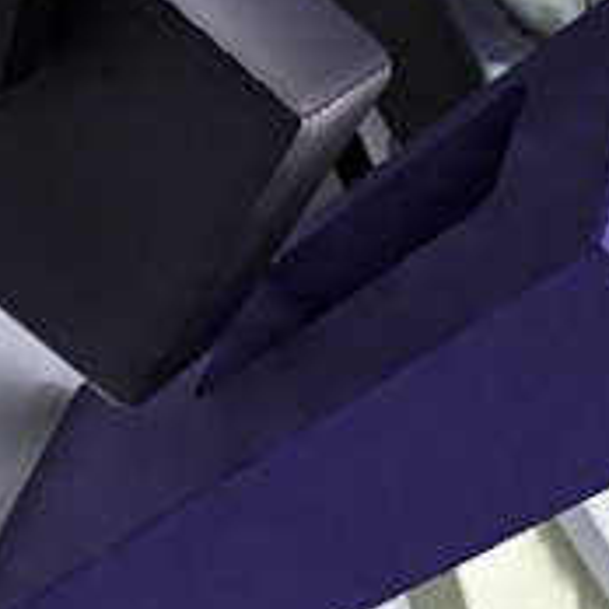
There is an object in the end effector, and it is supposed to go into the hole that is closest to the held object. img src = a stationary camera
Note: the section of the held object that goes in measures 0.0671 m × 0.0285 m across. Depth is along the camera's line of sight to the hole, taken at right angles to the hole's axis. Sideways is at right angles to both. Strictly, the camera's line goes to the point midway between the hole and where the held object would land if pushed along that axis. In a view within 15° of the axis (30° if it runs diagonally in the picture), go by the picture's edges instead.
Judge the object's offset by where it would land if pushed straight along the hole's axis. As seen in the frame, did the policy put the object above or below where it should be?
Below

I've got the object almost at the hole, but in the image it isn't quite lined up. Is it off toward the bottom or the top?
bottom

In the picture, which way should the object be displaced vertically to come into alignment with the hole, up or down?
Up

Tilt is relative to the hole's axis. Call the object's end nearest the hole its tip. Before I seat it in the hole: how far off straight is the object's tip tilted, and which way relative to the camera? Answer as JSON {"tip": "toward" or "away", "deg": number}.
{"tip": "toward", "deg": 23}

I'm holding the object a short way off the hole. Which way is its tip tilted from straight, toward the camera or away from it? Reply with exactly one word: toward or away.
toward

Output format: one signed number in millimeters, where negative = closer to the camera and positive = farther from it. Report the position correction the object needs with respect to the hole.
13.0

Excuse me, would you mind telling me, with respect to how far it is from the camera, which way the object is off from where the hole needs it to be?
Too near the camera
